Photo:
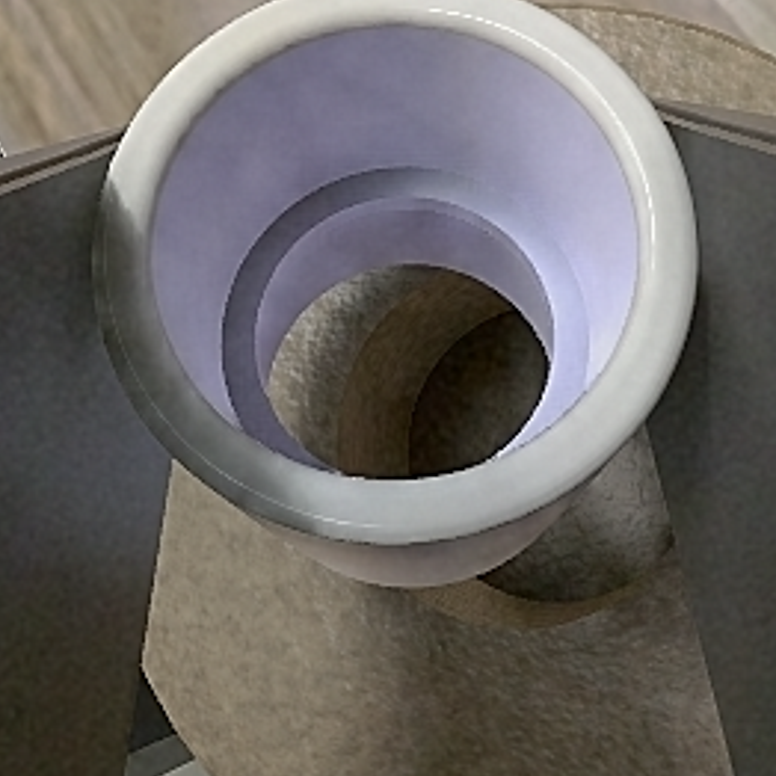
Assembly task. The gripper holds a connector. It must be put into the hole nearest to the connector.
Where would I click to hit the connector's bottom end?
(411, 402)
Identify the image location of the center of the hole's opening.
(510, 437)
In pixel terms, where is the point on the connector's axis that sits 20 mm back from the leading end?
(405, 345)
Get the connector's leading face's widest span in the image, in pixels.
358
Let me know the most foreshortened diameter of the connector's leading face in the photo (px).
349
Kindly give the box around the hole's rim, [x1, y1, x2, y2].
[337, 257, 701, 628]
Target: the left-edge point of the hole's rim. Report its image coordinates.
(336, 439)
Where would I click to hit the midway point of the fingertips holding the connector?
(380, 159)
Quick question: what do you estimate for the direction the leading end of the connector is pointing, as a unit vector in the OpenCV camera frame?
[0.02, 0.31, 0.95]
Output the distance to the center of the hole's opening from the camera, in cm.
10.2 cm
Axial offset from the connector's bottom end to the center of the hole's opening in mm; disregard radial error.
Hard to tell from nearly end-on: roughly 0 to 7 mm. A look from the side would settle it.
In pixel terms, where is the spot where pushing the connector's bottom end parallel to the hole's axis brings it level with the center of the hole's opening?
(424, 406)
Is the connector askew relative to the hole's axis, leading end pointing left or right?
left
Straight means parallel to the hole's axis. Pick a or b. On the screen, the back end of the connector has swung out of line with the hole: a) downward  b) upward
b
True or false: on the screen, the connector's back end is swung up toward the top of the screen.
True
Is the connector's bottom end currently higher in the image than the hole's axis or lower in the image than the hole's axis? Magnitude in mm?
3 mm higher
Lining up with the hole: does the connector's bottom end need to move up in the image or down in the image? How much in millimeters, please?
3 mm down
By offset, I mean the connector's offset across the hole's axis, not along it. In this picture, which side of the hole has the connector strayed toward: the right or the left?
It has strayed toward the left.
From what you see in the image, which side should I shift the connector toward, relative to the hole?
The right
